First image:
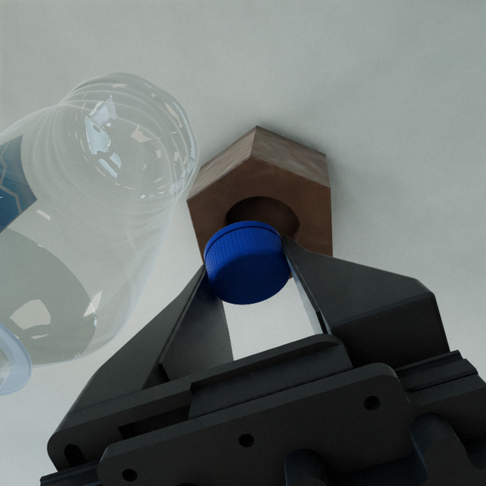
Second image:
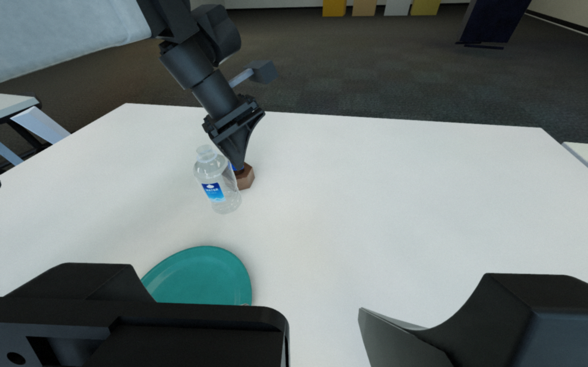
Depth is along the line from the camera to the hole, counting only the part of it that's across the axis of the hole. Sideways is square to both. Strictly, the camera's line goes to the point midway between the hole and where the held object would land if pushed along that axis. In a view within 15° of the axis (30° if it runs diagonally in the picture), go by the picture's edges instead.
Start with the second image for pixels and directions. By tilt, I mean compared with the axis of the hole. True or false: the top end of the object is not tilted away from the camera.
False

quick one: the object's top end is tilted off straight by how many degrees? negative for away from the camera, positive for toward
-15°

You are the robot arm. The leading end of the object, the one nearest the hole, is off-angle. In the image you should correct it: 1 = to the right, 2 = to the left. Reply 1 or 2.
1

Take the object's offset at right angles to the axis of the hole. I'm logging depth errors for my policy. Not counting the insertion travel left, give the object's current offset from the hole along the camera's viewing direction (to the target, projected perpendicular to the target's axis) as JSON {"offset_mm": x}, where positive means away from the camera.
{"offset_mm": -6}
